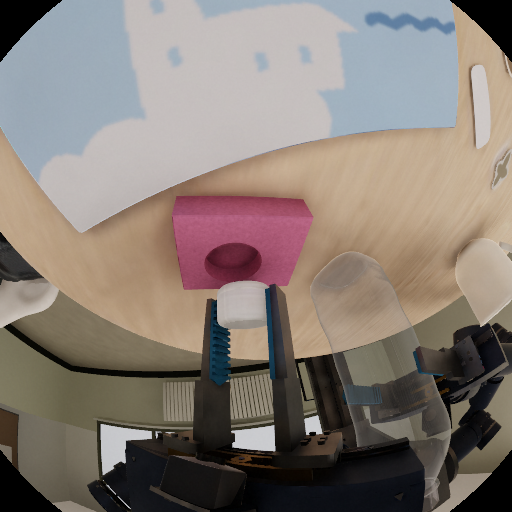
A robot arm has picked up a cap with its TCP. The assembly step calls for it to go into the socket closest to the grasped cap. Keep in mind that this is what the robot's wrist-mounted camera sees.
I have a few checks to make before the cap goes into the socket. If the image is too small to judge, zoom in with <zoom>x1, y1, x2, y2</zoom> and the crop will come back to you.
<zoom>180, 210, 310, 340</zoom>
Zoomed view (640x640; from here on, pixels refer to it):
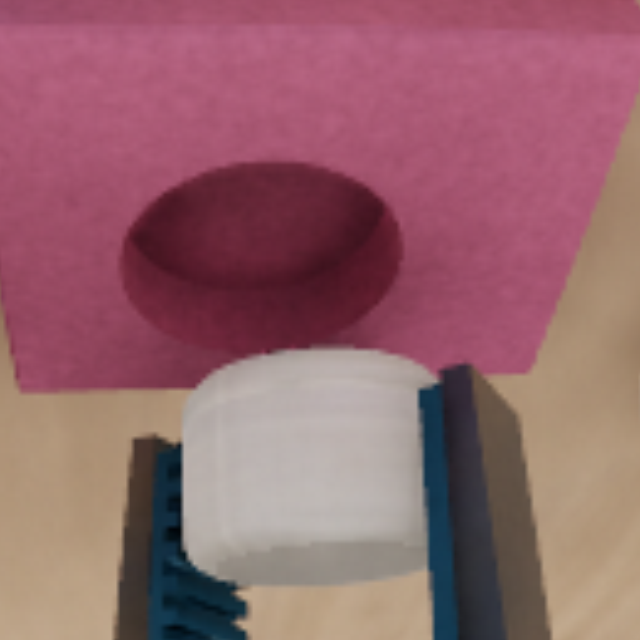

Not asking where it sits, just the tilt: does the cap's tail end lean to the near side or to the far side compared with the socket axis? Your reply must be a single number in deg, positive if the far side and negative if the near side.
15

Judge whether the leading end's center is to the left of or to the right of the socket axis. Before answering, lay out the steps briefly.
Leading end at (315, 392), socket at (262, 266)
Gap along the axis ≈ 12.5 mm
Pushed straight in, it lands at (304, 314)
Its miss has a component of 35.1 px right
Scale that way ≈ 7.9 px/mm
Offset = 35.1 / 7.9 = 4.4 mm
=> Right

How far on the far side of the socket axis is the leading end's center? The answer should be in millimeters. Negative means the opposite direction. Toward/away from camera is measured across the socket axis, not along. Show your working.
Leading end at (315, 392), socket at (262, 266)
Gap along the axis ≈ 12.5 mm
Pushed straight in, it lands at (304, 314)
Its miss has a component of 53.6 px to the far side
Scale that way ≈ 5.11 px/mm
Offset = 53.6 / 5.11 = 10.5 mm
=> 10.5

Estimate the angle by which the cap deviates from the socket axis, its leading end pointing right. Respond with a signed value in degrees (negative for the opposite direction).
5

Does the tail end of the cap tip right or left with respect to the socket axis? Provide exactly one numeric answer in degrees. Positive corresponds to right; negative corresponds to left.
-5
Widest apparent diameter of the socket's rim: 284 px
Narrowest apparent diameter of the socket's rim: 190 px
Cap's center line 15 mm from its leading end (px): (322, 510)
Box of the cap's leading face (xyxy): [186, 342, 443, 432]
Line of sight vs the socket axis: 48°
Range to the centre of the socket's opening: 13.4 cm
